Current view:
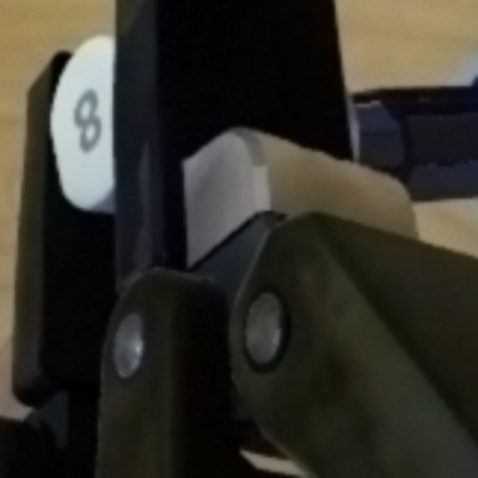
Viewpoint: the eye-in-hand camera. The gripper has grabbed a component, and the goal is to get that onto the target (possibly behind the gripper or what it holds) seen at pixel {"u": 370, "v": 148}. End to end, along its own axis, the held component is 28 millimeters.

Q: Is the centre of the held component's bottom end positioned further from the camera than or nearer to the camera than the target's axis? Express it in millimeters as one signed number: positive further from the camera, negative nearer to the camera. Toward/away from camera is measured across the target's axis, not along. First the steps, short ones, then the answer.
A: Leading end at (307, 144), target at (370, 148)
Gap along the axis ≈ 7.9 mm
Pushed straight on, it lands at (360, 140)
Its miss has a component of 9.7 px further from the camera
Scale that way ≈ 6.25 px/mm
Offset = 9.7 / 6.25 = 1.6 mm
So: 1.6

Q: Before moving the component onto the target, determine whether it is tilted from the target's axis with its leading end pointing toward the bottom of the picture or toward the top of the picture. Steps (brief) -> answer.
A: Leading end at (307, 144)
20 mm back along its center line: (152, 127)
If it were straight, that would be at (158, 152)
The difference has a component of 26.0 px toward the top of the picture
At about 10.03 px/mm, that's 26.0 / 10.03 = 2.6 mm
Its back end leans asin(2.6 / 20) = 7° that way, so its leading end points toward the bottom of the picture
So: Down
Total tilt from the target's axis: 8°
